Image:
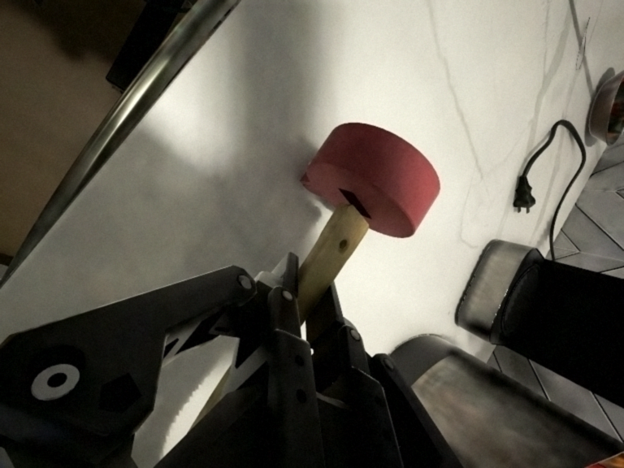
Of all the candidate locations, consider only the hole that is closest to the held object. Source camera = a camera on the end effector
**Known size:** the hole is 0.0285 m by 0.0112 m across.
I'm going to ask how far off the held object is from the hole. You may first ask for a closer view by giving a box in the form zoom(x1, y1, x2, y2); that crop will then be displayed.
zoom(230, 150, 420, 340)
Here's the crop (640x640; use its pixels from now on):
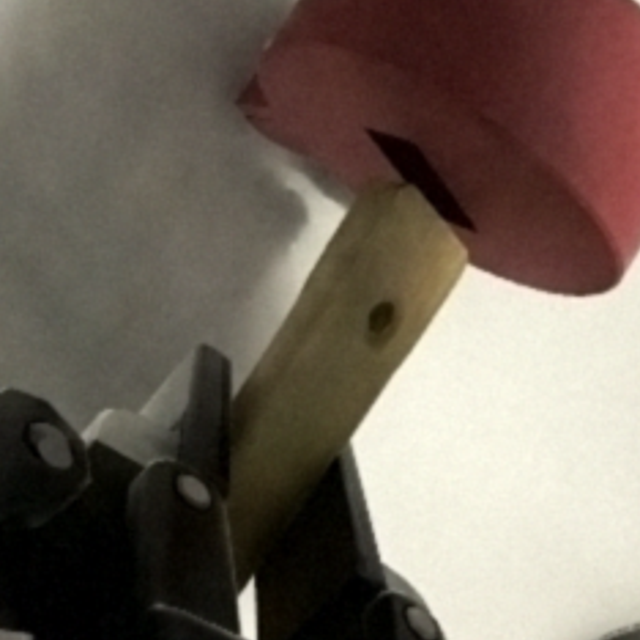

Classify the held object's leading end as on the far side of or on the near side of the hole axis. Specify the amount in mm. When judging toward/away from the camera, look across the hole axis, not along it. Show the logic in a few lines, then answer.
Leading end at [427, 212], hole at [424, 183]
Gap along the axis ≈ 4.6 mm
Pushed straight in, it lands at [441, 190]
Its miss has a component of 3.3 px to the near side
Scale that way ≈ 1.84 px/mm
Offset = 3.3 / 1.84 = 1.8 mm
=> 1.8 mm to the near side

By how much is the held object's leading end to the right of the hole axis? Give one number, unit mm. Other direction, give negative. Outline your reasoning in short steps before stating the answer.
Leading end at [427, 212], hole at [424, 183]
Gap along the axis ≈ 4.6 mm
Pushed straight in, it lands at [441, 190]
Its miss has a component of 18.6 px right
Scale that way ≈ 5.99 px/mm
Offset = 18.6 / 5.99 = 3.1 mm
=> 3.1

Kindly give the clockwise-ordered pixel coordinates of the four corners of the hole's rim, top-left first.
[362, 126], [414, 141], [480, 234], [432, 216]

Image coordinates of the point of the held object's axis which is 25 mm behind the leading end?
[347, 340]

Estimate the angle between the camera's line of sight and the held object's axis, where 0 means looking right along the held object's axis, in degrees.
73

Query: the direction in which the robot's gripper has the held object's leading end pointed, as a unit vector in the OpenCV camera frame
[0.54, -0.83, 0.11]

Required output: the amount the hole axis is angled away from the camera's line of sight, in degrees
73

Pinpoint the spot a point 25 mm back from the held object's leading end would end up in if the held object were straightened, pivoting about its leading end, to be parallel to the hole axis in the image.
[344, 338]
